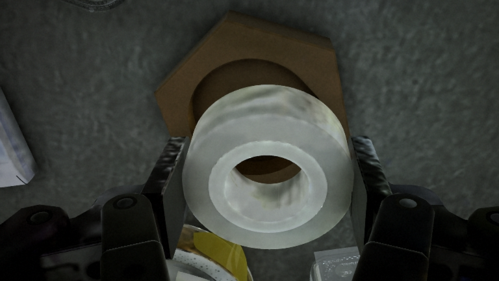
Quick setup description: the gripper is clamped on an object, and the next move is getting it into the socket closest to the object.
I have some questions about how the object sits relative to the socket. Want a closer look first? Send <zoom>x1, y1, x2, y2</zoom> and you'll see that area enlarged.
<zoom>160, 0, 430, 270</zoom>
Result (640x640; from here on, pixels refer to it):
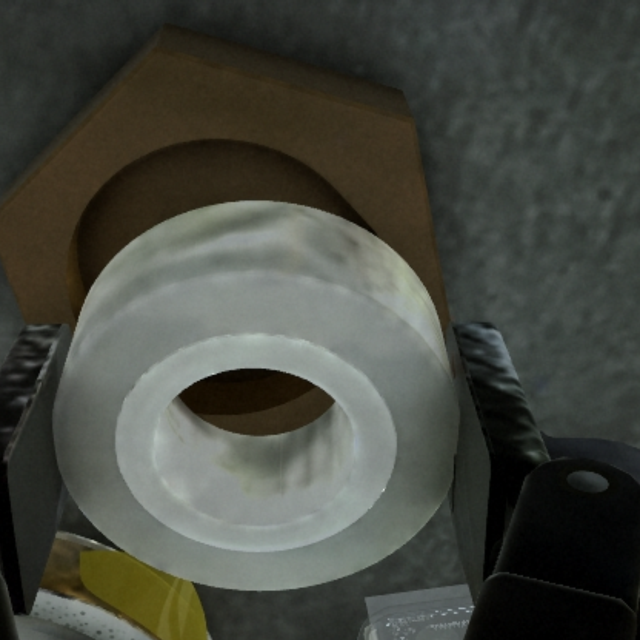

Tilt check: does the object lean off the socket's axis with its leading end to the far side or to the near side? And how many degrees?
5° to the near side

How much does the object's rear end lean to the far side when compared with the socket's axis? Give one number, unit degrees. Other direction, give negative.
+5

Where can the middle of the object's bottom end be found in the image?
(264, 364)

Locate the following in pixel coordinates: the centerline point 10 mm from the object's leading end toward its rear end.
(263, 405)

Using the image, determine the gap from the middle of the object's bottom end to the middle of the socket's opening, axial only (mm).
34.5

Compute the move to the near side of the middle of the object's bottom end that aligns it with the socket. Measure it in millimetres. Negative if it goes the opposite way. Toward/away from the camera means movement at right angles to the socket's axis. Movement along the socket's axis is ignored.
-4.3

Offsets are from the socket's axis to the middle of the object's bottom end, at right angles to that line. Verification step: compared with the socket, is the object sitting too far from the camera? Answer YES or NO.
NO

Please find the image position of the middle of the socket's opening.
(224, 286)

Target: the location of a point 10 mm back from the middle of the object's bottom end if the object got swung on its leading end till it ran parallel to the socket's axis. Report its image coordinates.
(264, 400)

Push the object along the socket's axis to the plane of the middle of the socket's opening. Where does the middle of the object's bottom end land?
(265, 265)

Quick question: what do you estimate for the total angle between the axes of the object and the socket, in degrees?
5
